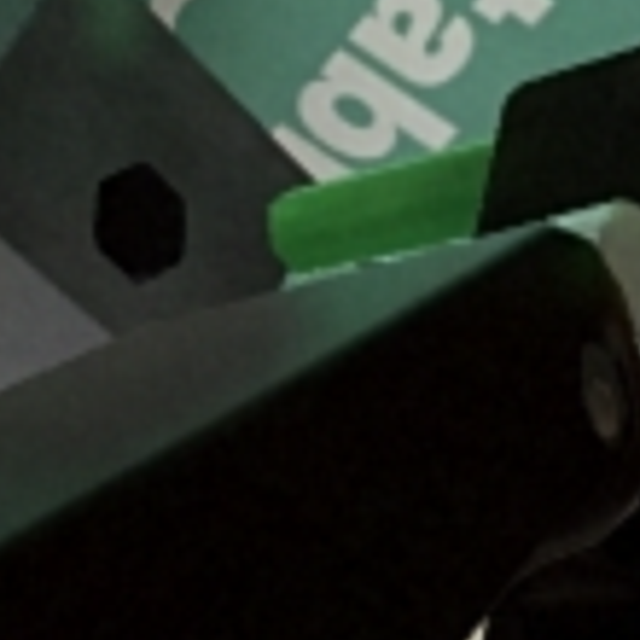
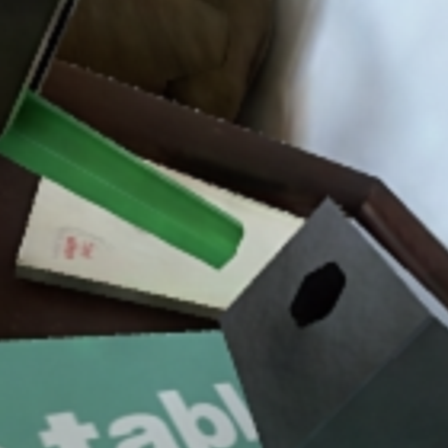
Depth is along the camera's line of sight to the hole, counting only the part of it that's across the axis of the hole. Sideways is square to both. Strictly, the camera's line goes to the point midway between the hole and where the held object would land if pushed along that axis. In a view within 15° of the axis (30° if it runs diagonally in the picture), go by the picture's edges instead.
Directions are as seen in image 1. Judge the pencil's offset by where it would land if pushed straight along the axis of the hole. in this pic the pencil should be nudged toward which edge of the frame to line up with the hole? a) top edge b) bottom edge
a

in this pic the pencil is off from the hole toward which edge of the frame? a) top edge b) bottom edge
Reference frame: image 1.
b

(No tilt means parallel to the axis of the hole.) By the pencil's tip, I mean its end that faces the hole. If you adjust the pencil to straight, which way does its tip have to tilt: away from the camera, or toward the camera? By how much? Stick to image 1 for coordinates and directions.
Away from the camera, 9.2 degrees

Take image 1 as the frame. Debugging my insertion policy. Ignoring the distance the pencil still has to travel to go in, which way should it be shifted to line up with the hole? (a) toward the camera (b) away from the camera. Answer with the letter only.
a
